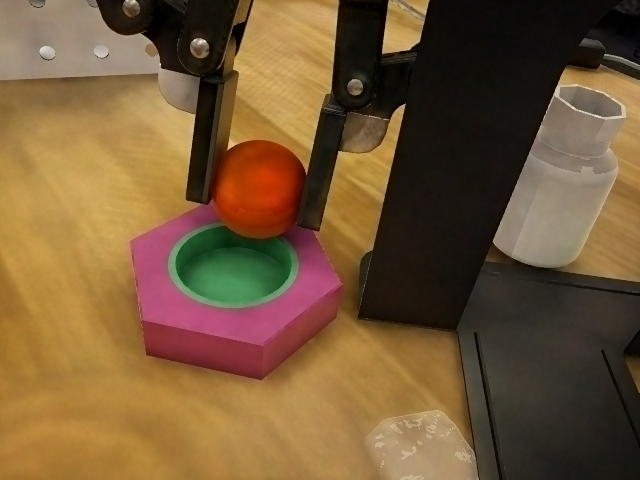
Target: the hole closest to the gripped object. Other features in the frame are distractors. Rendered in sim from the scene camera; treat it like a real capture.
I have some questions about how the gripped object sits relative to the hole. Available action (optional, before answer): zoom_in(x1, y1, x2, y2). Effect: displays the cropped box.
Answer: zoom_in(110, 120, 400, 410)
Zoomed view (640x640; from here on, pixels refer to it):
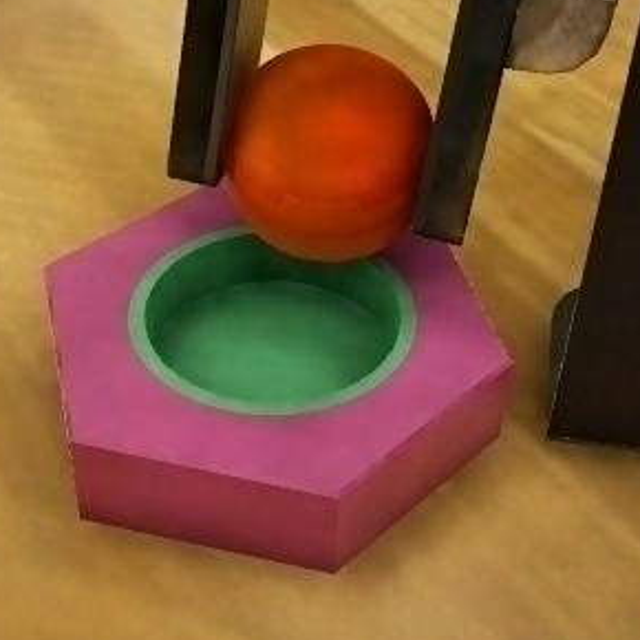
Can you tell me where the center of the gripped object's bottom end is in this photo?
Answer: x=330, y=171
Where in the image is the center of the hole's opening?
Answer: x=274, y=311
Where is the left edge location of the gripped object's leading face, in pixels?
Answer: x=227, y=169
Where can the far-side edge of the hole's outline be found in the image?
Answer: x=279, y=232
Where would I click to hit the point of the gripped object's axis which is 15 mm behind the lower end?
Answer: x=329, y=117
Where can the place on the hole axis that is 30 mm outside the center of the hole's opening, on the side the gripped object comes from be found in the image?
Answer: x=277, y=130
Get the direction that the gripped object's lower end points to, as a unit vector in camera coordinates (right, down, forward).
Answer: [-0.09, 0.41, 0.91]
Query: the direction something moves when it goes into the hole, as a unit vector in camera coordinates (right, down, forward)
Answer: [-0.11, 0.77, 0.63]
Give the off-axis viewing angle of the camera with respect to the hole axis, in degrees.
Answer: 48.1°
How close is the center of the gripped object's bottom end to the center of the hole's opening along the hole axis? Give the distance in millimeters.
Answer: 11.1 mm
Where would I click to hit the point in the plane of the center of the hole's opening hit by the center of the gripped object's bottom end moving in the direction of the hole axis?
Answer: x=327, y=231
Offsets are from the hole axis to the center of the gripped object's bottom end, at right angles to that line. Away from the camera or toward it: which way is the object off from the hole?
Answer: away
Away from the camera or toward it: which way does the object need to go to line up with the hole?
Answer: toward
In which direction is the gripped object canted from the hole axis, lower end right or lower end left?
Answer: right
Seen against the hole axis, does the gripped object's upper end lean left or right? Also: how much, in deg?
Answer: left, 2.4°
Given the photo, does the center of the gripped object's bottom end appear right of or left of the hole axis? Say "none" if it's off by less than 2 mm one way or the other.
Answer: right
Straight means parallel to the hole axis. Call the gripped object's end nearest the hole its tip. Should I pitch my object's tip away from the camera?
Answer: No.
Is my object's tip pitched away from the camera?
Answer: Yes.
